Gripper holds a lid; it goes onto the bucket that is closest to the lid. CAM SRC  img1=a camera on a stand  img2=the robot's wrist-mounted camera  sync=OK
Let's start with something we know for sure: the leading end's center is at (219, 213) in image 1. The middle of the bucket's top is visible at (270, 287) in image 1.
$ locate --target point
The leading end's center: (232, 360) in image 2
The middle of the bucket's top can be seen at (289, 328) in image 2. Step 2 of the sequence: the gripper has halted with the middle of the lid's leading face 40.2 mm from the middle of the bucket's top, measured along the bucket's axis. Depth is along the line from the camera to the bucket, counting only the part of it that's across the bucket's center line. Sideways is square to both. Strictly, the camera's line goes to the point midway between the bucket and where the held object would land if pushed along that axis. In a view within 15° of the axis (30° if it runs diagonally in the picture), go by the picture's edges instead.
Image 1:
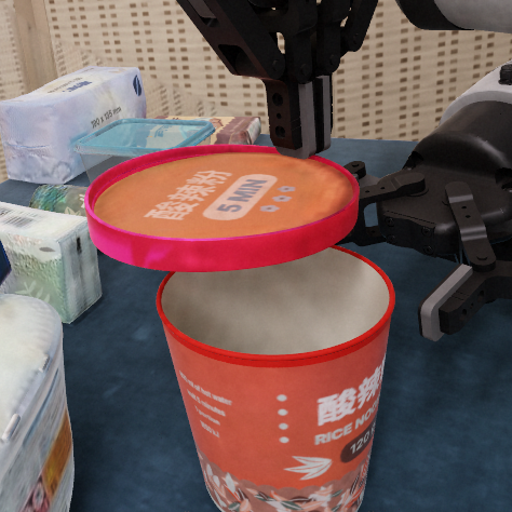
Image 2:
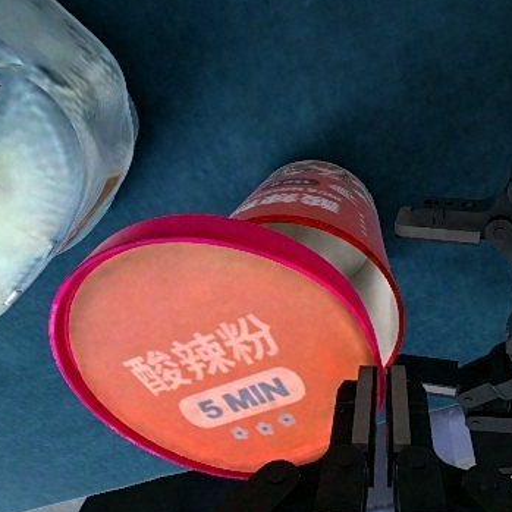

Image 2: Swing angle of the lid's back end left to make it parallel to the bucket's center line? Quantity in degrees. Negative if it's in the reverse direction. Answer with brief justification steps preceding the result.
Leading end at (232, 360)
10 mm back along its center line: (225, 378)
If it were straight, that would be at (225, 378)
The difference has a component of 0.2 px left
At about 2.74 px/mm, that's 0.2 / 2.74 = 0.1 mm
Its back end leans asin(0.1 / 10) = 1° that way, so its leading end points right
=> -1
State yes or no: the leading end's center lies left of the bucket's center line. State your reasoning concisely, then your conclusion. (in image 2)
Leading end at (232, 360), bucket at (289, 328)
Gap along the axis ≈ 40.2 mm
Pushed straight on, it lands at (253, 303)
Its miss has a component of 42.0 px left
Scale that way ≈ 2.17 px/mm
Offset = 42.0 / 2.17 = 19.4 mm
=> yes
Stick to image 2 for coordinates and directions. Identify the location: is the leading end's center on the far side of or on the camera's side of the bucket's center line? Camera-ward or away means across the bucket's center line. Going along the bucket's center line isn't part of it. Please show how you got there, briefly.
Image 2: leading end at (232, 360), bucket at (289, 328)
Image 1: leading end at (219, 213), bucket at (270, 287)
Let g be the gap along the axis, d the offset away from image 2's camera, and s the offset to the right in image 2
s ≈ -19.4 mm
In image 2 it looks 17.9 mm out along the axis: 0.63 g + 0.78 d + 0.05 s = 17.9
In image 1 it looks 34.3 mm out along the axis: 0.87 g - 0.45 d + 0.21 s = 34.3
Solving: g = 39.9 mm, d = -8.1 mm
=> camera's side
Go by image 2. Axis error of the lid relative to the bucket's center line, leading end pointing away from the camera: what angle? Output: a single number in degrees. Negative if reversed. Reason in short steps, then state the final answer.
If it were straight, the lid would be seen about 44° from end-on
It's seen about 44° from end-on
Its back end leans 44 - 44 = 0°
=> 0
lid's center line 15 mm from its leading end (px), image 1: (216, 183)
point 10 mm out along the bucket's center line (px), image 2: (286, 341)
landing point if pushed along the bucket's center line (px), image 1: (226, 290)
